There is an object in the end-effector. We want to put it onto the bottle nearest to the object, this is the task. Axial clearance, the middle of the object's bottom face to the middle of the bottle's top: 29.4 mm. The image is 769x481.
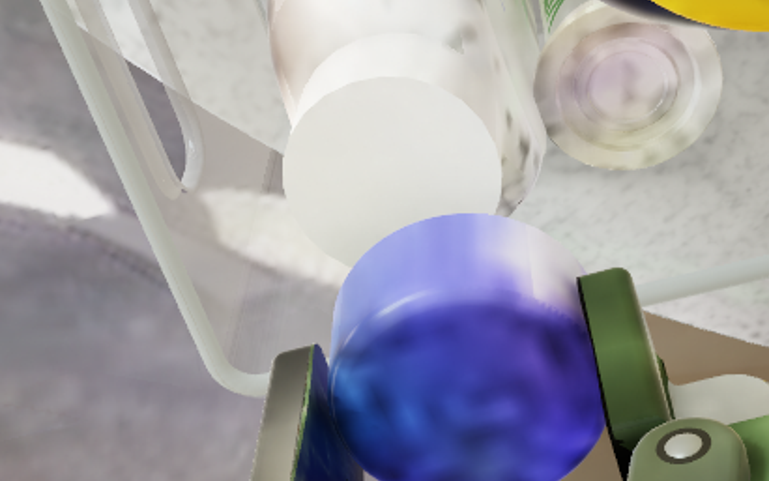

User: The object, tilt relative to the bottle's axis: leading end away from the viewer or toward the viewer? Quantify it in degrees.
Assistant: 5° toward
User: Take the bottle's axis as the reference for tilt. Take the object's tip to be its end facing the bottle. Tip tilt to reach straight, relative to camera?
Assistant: 5° away from the camera.
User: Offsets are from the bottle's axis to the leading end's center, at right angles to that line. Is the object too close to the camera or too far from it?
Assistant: Too far
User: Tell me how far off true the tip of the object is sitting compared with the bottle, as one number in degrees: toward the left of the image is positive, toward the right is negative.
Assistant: 2°
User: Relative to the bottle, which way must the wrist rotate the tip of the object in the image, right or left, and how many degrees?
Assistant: Right, 2 degrees
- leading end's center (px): (465, 325)
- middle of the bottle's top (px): (392, 180)
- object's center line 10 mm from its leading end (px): (468, 372)
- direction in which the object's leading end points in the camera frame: [0.06, -0.55, 0.83]
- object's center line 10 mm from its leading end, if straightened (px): (465, 366)
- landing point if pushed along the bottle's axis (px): (463, 222)
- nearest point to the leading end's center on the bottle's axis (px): (385, 279)
